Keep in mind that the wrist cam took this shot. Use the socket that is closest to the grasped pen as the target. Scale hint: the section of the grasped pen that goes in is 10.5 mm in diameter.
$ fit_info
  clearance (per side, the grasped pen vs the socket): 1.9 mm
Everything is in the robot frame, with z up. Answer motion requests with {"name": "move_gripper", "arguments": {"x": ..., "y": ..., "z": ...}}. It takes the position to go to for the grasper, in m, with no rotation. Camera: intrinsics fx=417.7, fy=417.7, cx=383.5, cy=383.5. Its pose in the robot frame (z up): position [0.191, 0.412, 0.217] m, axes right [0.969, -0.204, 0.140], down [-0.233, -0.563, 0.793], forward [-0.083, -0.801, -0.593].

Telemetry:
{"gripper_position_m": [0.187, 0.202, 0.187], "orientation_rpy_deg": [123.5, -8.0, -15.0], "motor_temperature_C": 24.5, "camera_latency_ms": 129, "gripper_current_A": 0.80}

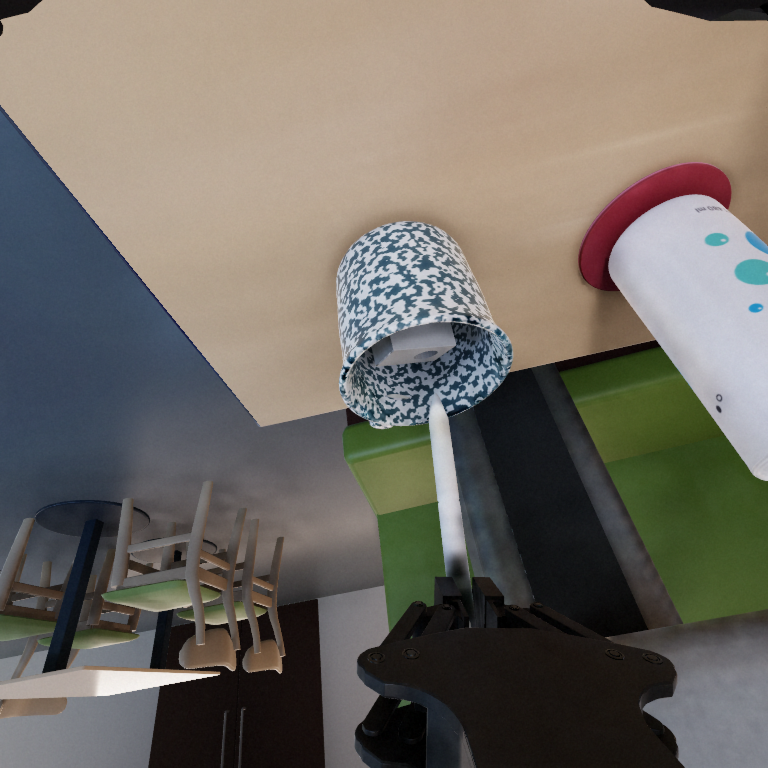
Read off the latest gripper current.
0.80 A
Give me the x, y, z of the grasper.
[0.187, 0.202, 0.187]
